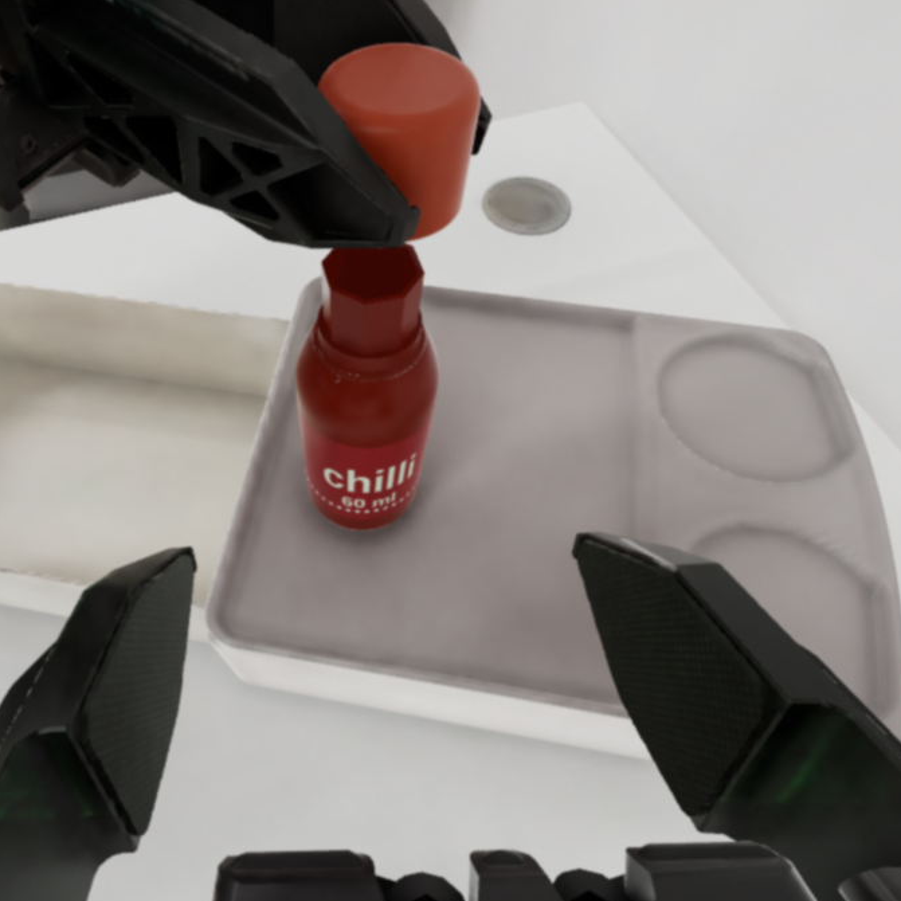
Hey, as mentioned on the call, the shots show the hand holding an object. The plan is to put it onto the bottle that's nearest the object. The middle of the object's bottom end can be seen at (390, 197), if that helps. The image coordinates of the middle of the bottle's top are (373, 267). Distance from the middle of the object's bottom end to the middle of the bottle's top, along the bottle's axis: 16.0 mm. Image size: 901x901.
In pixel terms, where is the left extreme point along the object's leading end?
(320, 195)

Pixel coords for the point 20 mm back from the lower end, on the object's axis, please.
(399, 80)

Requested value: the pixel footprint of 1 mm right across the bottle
4.1

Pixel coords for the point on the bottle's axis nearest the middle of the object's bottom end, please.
(376, 199)

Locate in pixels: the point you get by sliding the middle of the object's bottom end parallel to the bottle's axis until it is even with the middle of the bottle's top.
(385, 266)

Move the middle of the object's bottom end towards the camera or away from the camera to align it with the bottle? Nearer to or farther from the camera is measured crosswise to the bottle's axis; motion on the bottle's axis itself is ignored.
Towards

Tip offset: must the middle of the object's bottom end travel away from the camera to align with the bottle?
No

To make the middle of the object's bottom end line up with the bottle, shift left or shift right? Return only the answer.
Left

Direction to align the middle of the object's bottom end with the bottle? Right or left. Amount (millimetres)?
Left, 3.0 mm

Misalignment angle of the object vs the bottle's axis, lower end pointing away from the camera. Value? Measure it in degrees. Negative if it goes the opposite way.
-1

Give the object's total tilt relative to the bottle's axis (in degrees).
1°

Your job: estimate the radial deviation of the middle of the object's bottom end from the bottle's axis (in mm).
3.1 mm
